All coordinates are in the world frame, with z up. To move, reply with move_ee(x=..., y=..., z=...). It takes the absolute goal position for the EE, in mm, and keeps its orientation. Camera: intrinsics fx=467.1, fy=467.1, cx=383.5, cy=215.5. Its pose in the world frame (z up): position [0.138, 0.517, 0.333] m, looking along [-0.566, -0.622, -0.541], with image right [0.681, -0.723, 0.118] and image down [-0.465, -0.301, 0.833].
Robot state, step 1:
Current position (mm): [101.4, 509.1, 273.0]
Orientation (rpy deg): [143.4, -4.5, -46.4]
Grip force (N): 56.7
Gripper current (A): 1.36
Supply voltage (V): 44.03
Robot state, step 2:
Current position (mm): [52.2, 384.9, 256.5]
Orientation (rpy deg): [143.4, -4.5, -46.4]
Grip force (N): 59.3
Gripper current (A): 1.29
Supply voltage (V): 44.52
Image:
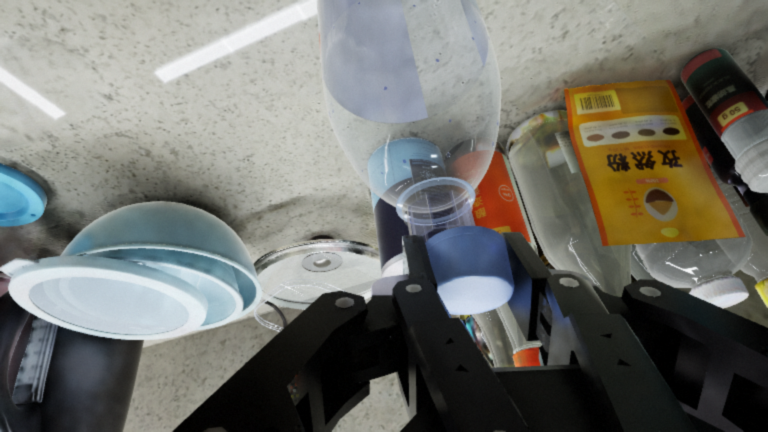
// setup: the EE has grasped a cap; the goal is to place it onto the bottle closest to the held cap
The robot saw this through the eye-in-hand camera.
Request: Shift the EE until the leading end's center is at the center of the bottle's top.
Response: move_ee(x=47.3, y=388.3, z=251.8)
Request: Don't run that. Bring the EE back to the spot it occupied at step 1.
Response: move_ee(x=101.4, y=509.1, z=273.0)
